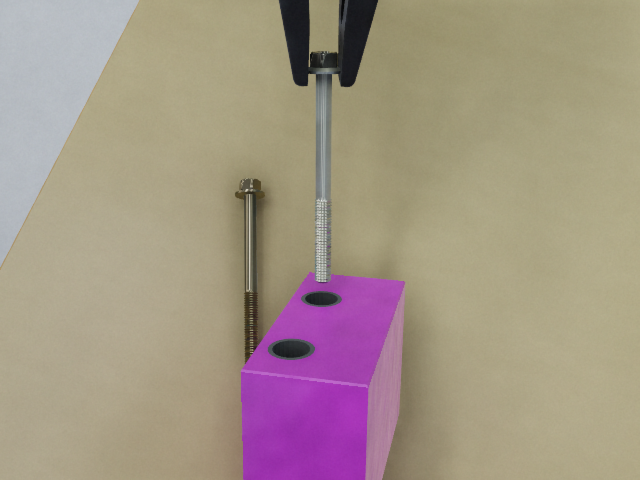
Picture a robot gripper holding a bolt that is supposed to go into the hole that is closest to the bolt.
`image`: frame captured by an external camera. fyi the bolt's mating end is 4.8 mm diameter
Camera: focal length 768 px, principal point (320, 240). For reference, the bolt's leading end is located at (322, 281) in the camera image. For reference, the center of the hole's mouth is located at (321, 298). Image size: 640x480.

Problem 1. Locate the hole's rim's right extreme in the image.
(338, 299)
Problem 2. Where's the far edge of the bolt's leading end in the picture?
(322, 278)
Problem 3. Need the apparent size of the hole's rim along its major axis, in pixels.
33 px
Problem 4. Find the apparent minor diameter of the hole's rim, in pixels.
13 px
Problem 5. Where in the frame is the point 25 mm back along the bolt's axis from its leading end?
(323, 196)
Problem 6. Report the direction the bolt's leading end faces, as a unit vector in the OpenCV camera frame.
[0.00, 0.96, 0.30]
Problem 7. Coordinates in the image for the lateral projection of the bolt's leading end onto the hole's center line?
(321, 286)
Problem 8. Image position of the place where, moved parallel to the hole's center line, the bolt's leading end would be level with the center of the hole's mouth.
(322, 294)
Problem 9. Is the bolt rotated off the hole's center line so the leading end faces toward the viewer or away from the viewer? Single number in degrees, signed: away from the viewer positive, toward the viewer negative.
-1
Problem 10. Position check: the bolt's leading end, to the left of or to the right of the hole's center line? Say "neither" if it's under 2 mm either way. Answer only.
neither
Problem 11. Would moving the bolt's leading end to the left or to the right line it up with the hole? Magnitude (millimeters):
0 mm
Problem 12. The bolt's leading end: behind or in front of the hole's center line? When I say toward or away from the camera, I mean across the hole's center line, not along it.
Behind
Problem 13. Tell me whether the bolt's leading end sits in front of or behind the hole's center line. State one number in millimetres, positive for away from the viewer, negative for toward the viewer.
+4
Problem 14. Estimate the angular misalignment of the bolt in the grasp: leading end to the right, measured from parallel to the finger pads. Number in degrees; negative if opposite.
+1
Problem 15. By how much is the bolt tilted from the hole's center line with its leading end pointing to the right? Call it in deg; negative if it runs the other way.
0
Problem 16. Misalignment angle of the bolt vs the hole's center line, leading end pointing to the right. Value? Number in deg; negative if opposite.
0
